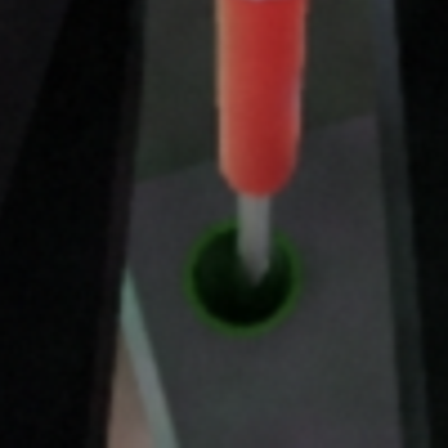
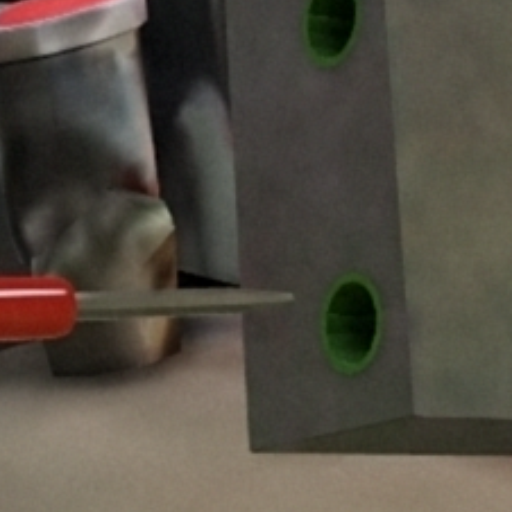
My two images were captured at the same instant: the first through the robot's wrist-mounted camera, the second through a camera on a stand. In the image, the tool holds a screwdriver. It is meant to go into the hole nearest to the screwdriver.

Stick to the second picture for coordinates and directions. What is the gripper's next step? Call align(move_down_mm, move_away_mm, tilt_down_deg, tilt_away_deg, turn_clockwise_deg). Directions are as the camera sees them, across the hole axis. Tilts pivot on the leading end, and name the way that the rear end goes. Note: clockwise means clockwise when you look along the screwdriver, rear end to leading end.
align(1.7, -0.6, -5, 1, 0)
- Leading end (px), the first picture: (255, 278)
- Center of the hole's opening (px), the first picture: (242, 276)
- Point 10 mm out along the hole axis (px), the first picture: (245, 240)
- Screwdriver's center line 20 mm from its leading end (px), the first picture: (257, 175)
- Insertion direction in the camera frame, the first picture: [-0.07, 0.45, 0.89]
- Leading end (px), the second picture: (290, 299)
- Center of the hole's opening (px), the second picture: (351, 323)
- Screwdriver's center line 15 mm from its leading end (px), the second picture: (138, 304)
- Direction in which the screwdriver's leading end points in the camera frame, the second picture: [0.78, 0.01, 0.62]
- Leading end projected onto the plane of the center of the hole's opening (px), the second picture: (348, 302)
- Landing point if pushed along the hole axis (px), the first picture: (253, 299)
